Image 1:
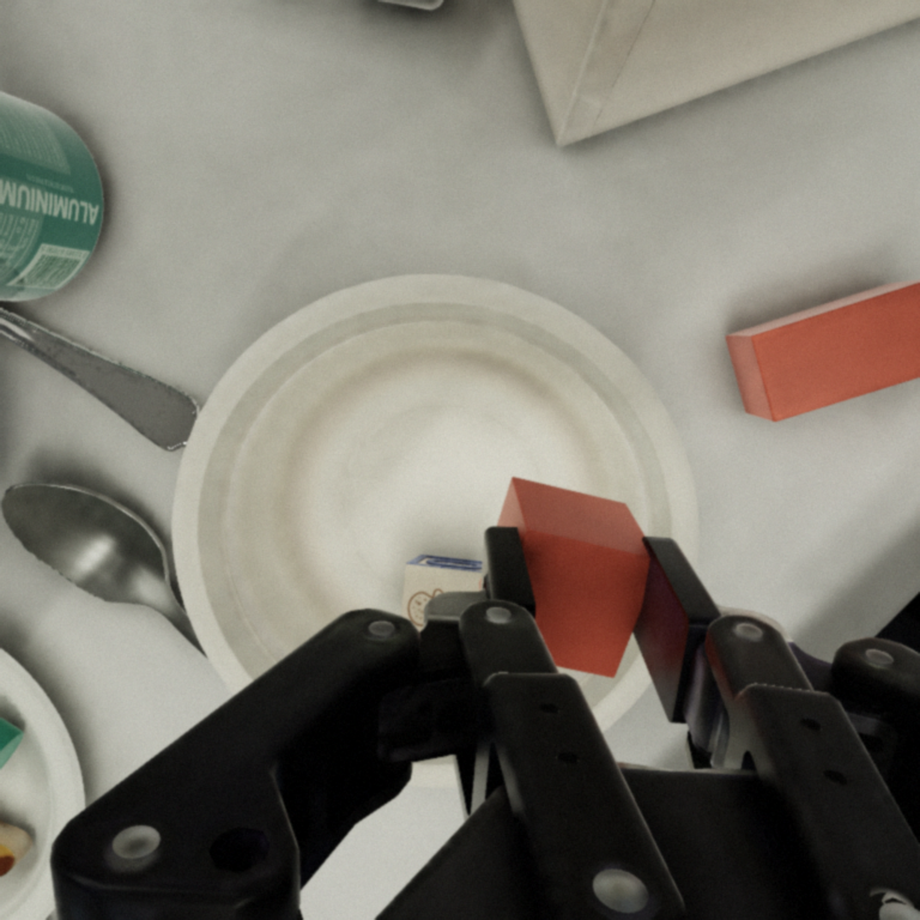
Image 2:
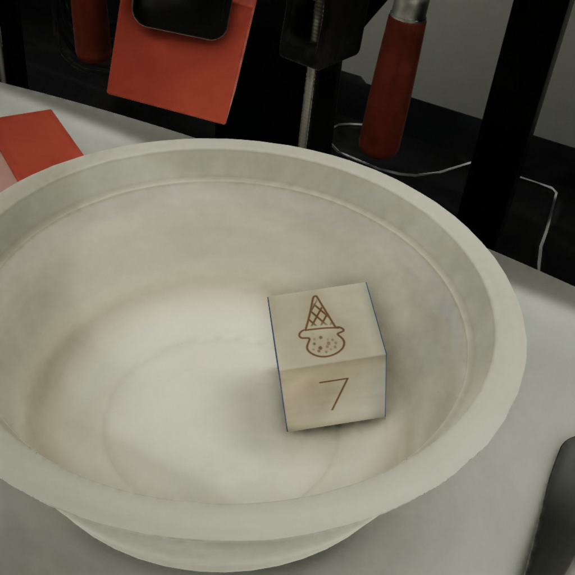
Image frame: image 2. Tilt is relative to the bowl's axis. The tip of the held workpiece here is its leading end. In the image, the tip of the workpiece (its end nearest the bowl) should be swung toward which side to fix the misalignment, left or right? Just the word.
right

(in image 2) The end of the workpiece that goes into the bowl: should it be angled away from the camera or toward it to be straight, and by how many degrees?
Away from the camera, 7°

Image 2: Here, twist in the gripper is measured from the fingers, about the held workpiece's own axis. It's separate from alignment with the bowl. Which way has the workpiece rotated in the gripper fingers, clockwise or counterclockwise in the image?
Clockwise

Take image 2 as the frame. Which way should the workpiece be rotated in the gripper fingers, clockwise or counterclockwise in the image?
Counterclockwise

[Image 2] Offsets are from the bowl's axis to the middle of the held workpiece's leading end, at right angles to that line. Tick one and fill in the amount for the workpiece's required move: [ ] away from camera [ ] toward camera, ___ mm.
Toward camera, 30.1 mm

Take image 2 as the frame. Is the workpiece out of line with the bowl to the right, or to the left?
left
